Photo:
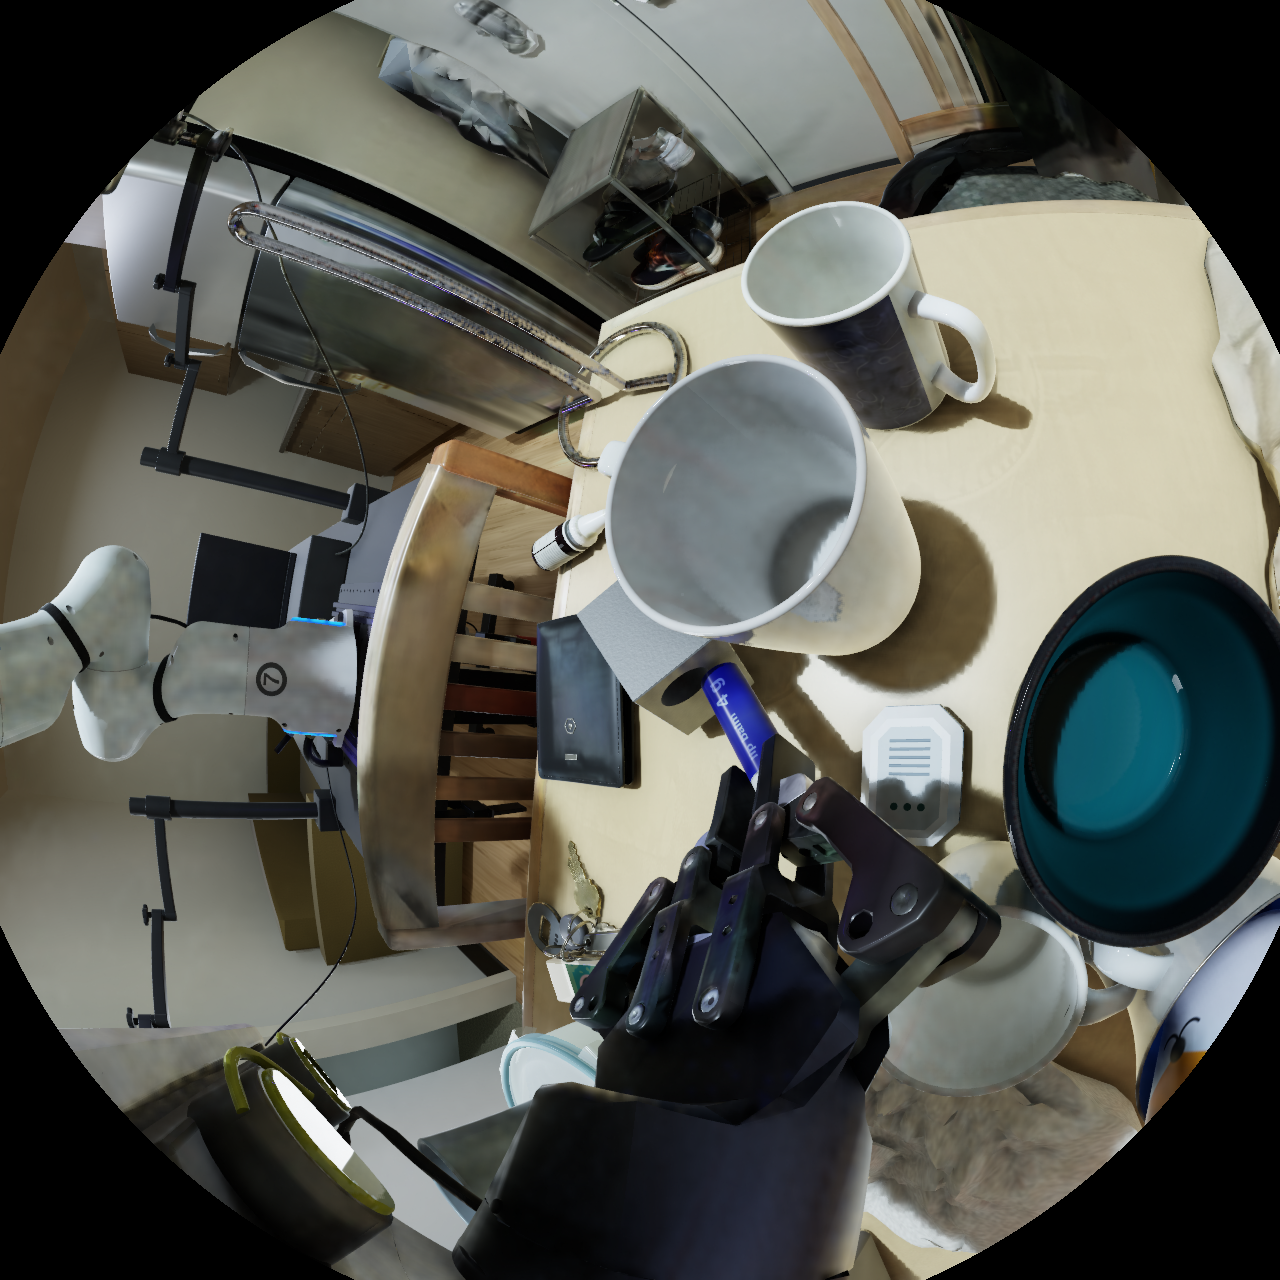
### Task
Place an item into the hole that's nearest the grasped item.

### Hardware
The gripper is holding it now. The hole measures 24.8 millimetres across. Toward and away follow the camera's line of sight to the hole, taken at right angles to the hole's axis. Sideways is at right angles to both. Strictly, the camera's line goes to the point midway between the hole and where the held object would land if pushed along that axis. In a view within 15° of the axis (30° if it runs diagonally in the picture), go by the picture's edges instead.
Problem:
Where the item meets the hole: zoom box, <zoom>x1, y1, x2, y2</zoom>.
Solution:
<zoom>630, 610, 810, 790</zoom>
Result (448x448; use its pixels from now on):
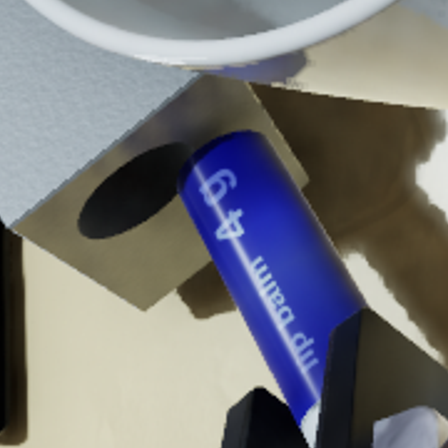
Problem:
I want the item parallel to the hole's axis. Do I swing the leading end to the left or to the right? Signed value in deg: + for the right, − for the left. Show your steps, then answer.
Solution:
Leading end at (224, 166)
30 mm back along its center line: (296, 296)
If it were straight, that would be at (324, 294)
The difference has a component of 24.2 px to the left
At about 6.03 px/mm, that's 24.2 / 6.03 = 4.0 mm
Its tail end leans asin(4.0 / 30) = 8° that way, so its leading end points to the right
=> -8
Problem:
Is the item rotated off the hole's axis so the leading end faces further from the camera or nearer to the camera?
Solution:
further
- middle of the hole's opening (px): (138, 192)
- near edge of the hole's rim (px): (117, 169)
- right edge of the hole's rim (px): (194, 149)
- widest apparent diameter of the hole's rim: 142 px
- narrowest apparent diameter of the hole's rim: 59 px
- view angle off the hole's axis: 65°
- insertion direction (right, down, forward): [-0.50, -0.68, 0.53]
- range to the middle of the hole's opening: 21.2 cm
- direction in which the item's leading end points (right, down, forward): [-0.30, -0.66, 0.69]
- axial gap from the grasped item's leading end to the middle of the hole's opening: 3.9 mm
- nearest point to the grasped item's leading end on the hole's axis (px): (150, 208)
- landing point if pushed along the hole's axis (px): (211, 151)
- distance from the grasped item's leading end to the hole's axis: 15.8 mm
